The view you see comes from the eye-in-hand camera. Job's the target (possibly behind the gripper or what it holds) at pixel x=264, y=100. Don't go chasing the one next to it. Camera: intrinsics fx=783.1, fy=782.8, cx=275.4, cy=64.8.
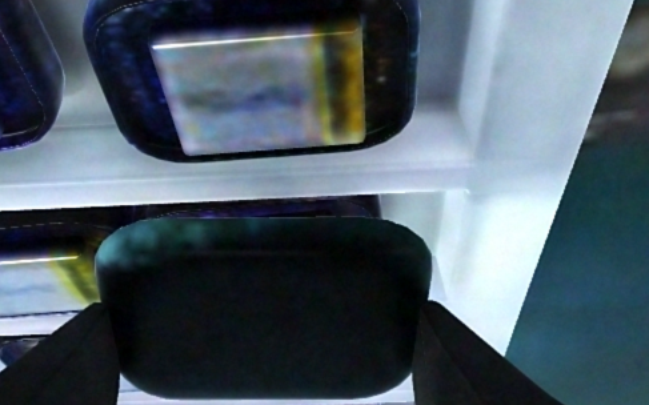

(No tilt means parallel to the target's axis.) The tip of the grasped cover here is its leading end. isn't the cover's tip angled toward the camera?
no
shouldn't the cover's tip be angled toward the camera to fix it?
yes
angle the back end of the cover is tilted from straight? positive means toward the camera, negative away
+13°
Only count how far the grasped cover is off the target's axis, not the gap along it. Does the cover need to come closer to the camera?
Yes.
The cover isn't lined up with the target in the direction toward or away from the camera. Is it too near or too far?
Too far
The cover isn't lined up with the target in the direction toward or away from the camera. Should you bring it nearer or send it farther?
Nearer
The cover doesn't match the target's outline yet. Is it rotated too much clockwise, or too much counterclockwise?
It's rotated too much clockwise.
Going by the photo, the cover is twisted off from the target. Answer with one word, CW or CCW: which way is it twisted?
CW
